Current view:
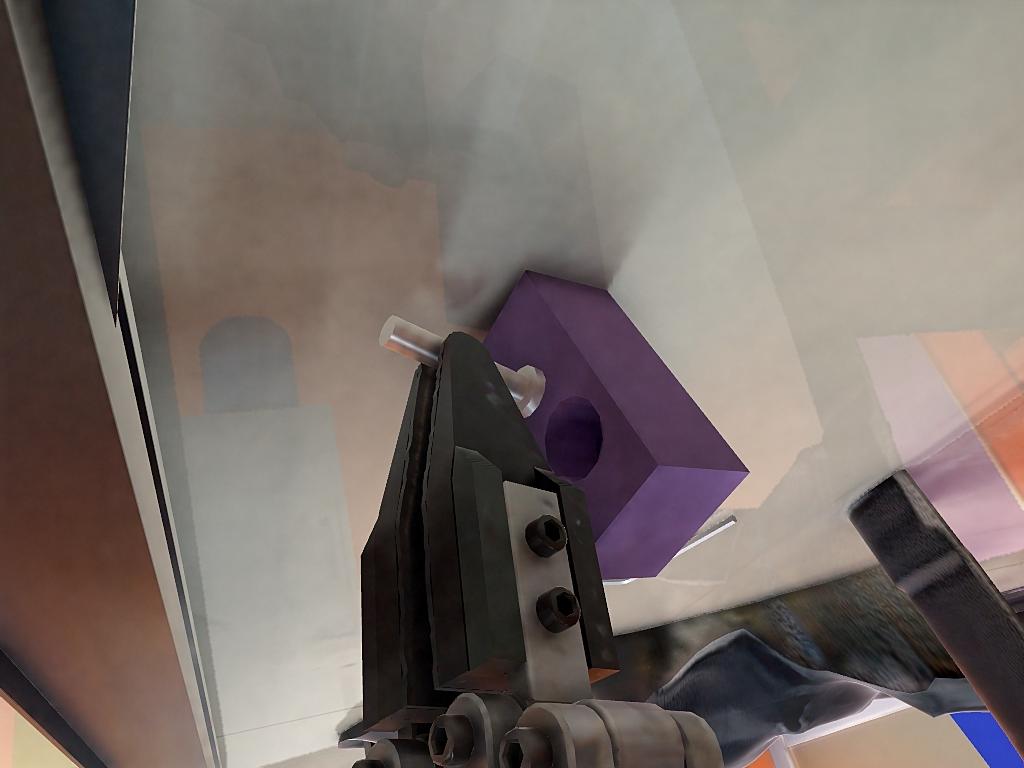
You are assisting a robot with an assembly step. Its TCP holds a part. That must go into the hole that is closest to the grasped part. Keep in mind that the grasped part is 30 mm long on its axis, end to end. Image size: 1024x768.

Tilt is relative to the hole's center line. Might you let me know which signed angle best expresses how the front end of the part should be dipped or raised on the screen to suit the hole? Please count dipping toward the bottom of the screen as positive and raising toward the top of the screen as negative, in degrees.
-14°

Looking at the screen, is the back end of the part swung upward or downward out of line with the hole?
upward

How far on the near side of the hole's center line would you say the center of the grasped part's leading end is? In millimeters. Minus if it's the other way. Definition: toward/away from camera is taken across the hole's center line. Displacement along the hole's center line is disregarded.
-6.7

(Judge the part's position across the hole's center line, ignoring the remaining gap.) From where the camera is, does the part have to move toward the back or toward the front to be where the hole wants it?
front

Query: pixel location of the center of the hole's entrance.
[572, 438]

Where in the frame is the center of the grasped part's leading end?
[528, 394]

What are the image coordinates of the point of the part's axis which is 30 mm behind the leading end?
[387, 330]

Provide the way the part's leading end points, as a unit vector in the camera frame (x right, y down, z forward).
[0.79, 0.36, 0.49]

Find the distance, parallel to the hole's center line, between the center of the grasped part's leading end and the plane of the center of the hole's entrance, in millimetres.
6.0 mm

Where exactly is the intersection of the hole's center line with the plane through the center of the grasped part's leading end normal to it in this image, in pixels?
[547, 436]

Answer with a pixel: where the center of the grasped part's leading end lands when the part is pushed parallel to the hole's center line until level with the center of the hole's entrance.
[553, 397]
